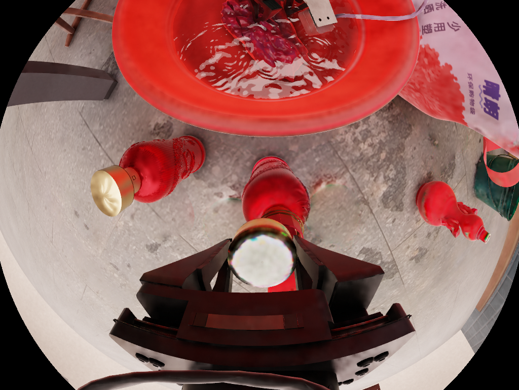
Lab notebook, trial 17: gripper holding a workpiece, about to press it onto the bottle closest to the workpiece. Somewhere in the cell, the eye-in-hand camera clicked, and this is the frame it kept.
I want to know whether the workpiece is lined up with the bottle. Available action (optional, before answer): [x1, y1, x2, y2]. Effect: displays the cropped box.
[200, 180, 340, 320]
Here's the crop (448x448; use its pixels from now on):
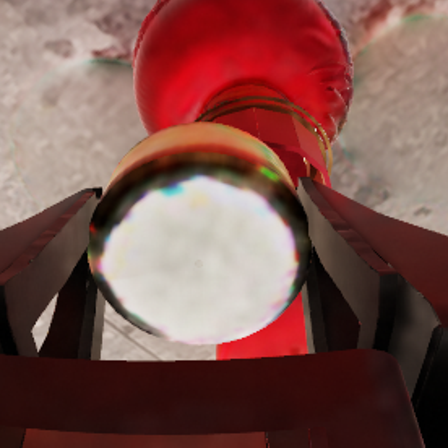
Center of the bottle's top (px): (258, 207)
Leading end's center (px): (200, 211)
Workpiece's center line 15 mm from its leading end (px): (200, 241)
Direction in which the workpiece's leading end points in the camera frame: [0.02, -0.17, 0.99]
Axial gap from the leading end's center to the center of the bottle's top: 0.0107 m
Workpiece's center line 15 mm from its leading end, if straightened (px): (200, 252)

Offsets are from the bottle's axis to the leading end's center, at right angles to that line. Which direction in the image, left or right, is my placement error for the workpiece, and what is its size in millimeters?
Left, 14.4 mm

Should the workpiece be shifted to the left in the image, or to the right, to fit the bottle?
It should be shifted to the right.

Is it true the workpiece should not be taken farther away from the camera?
No

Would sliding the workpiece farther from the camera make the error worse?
No

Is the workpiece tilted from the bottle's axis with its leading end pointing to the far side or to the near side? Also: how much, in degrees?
12° to the far side
